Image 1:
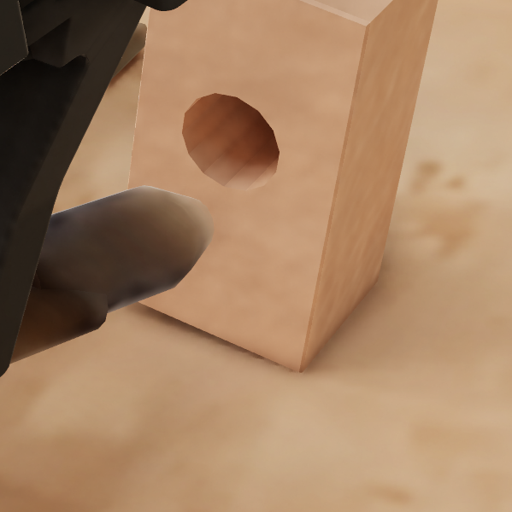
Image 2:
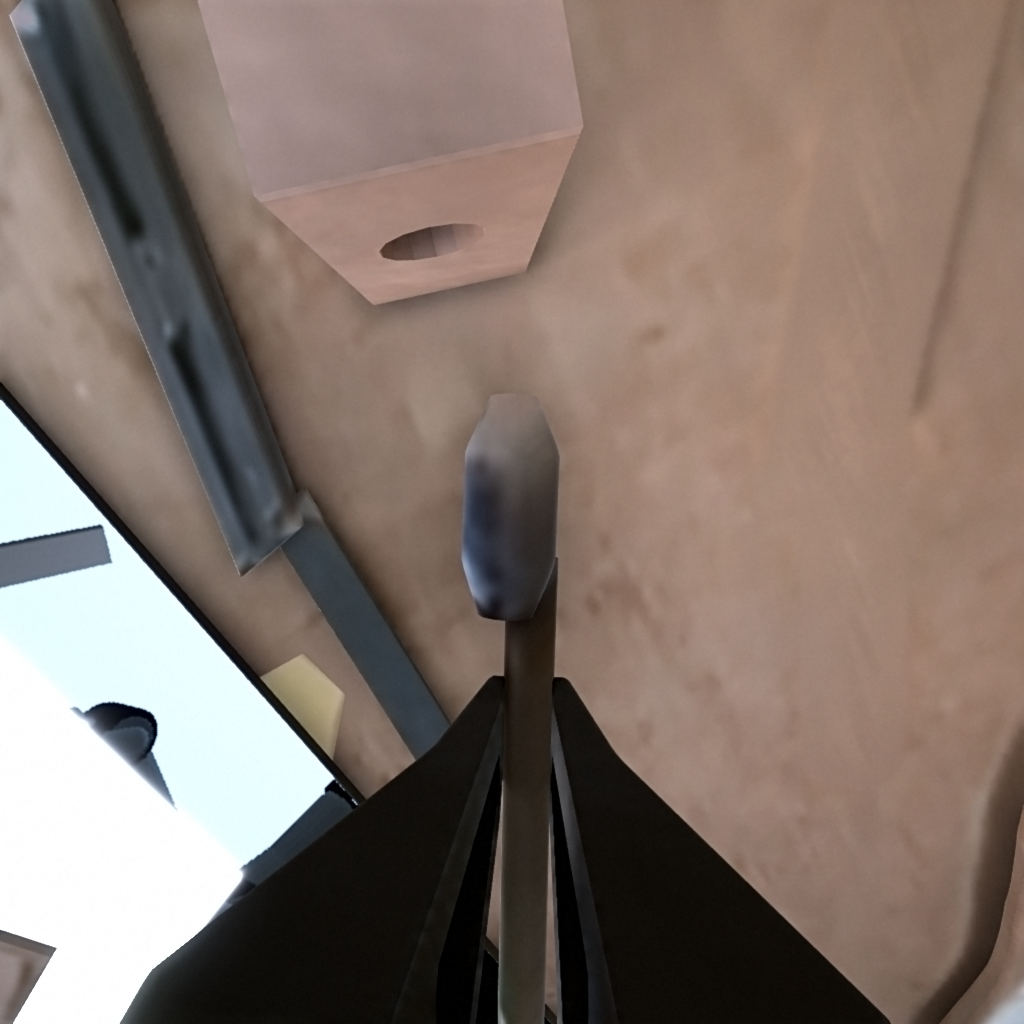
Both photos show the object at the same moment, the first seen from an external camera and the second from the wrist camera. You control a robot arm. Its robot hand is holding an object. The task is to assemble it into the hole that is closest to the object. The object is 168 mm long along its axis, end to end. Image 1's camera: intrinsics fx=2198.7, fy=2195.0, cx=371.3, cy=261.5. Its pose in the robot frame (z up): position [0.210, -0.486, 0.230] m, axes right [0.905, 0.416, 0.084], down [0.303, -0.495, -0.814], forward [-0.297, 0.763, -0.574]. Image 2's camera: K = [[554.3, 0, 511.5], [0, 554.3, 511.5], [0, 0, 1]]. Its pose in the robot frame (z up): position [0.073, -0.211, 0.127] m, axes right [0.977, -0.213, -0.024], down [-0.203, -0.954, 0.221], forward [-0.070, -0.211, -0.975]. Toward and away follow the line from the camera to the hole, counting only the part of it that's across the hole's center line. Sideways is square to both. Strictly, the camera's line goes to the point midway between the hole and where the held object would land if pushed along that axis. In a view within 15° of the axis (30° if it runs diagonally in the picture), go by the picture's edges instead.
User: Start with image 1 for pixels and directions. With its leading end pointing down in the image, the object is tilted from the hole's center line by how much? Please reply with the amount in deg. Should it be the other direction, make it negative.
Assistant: 17
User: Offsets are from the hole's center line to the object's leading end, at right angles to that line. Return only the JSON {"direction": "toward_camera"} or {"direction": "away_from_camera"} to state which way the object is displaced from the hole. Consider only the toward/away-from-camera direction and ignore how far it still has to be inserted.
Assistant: {"direction": "toward_camera"}
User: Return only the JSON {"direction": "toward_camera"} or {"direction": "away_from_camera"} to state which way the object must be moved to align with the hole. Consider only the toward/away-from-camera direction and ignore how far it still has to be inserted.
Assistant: {"direction": "away_from_camera"}
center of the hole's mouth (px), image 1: [230, 142]
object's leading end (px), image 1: [194, 223]
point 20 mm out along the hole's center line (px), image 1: [176, 194]
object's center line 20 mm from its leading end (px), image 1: [113, 253]
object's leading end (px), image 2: [514, 397]
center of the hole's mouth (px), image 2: [433, 243]
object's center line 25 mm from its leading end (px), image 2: [510, 529]
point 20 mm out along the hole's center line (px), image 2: [458, 354]
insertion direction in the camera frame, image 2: [-0.21, -0.95, -0.21]
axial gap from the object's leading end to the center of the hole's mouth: 30 mm
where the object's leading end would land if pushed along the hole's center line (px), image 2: [478, 227]
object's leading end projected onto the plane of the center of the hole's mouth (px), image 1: [274, 142]
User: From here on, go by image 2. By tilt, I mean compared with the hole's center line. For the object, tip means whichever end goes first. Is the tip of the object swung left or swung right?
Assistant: It's swung right.
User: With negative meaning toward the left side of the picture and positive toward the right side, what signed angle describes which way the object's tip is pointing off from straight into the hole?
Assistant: +14°
